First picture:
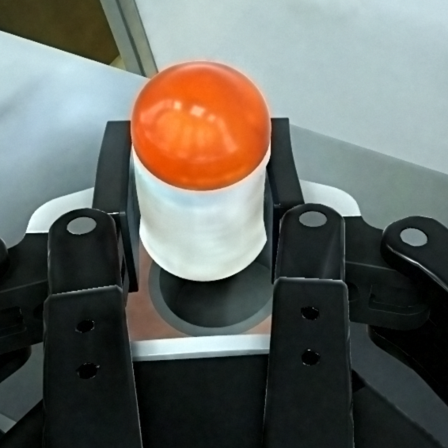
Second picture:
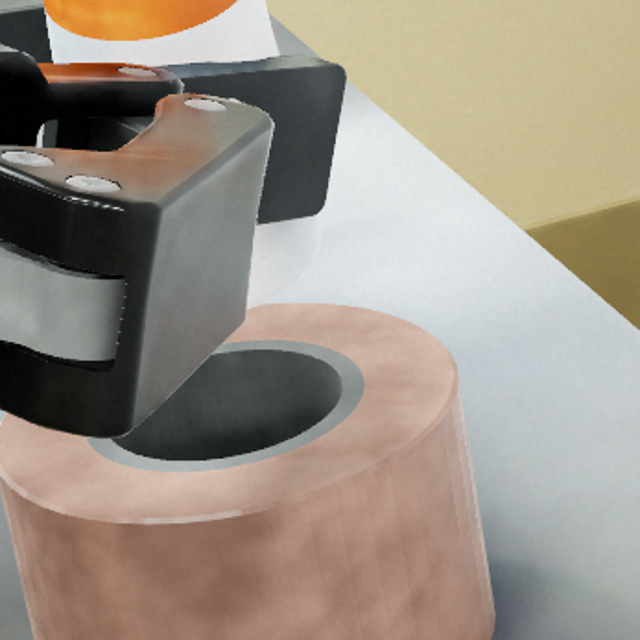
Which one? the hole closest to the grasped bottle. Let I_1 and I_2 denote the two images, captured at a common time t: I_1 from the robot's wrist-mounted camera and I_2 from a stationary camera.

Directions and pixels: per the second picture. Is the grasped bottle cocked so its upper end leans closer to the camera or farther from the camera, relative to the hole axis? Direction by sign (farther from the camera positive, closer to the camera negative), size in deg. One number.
-12.7
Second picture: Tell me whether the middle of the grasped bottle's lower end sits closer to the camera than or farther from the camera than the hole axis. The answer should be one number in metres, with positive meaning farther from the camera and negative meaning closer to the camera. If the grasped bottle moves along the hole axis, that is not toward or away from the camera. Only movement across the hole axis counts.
0.0014
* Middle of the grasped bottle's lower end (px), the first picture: (205, 222)
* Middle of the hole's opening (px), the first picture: (219, 271)
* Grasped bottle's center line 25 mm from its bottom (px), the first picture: (203, 177)
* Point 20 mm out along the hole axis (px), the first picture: (207, 234)
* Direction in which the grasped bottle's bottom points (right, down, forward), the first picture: [-0.11, 0.48, 0.87]
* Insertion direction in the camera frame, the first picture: [0.05, 0.60, 0.80]
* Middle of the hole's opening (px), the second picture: (223, 403)
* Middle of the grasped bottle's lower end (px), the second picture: (204, 254)
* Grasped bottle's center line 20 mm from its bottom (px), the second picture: (181, 140)
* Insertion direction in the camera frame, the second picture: [0.17, 0.90, 0.41]
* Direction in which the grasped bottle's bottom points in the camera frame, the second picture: [0.16, 0.78, 0.60]
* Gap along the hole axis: 0.0232 m
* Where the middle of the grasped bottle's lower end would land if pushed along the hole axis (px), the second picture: (231, 397)
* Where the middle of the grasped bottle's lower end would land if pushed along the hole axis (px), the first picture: (219, 266)
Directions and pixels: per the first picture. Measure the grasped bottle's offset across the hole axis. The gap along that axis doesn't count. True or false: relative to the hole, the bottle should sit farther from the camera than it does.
False
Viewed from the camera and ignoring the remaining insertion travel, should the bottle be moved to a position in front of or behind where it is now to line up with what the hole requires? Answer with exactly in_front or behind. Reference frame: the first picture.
in_front
